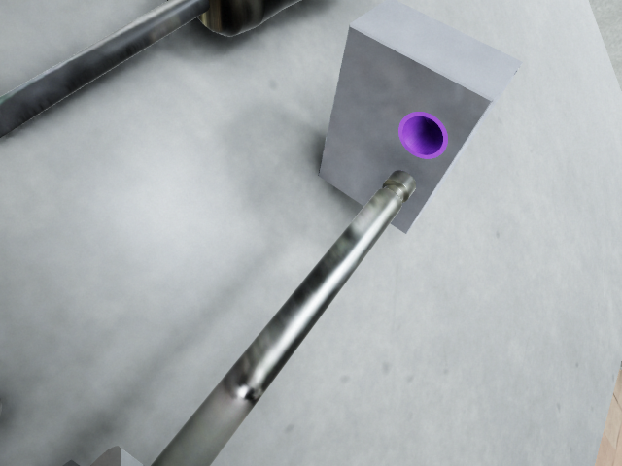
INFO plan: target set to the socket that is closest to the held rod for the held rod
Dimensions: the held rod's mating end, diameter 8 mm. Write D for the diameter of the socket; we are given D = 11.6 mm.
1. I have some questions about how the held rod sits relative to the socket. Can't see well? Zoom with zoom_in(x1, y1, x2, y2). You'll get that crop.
zoom_in(300, 60, 480, 240)
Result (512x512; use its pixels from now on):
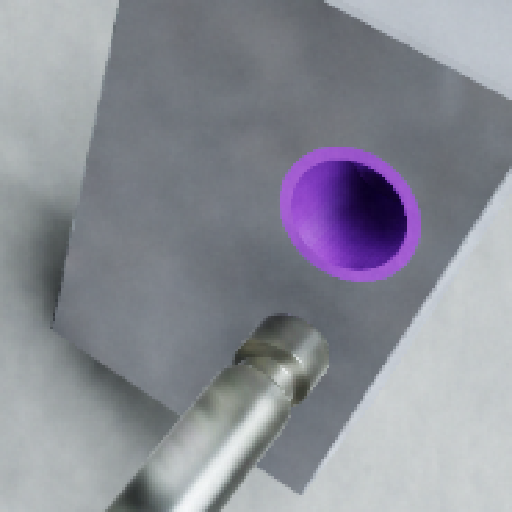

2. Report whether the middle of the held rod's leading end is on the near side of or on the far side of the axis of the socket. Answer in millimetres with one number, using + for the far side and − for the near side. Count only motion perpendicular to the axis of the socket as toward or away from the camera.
9.0

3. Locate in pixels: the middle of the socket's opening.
(347, 216)

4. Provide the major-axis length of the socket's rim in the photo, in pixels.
123

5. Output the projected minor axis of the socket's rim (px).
102

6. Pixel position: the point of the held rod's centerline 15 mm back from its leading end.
(217, 441)

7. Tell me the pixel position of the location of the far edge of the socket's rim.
(316, 254)

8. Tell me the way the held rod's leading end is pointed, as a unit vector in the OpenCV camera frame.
[0.58, -0.65, 0.49]

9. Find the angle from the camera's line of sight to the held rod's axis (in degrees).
46

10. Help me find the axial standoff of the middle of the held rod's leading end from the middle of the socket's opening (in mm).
8.3

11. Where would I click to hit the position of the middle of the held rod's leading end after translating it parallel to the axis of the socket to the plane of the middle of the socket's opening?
(332, 299)
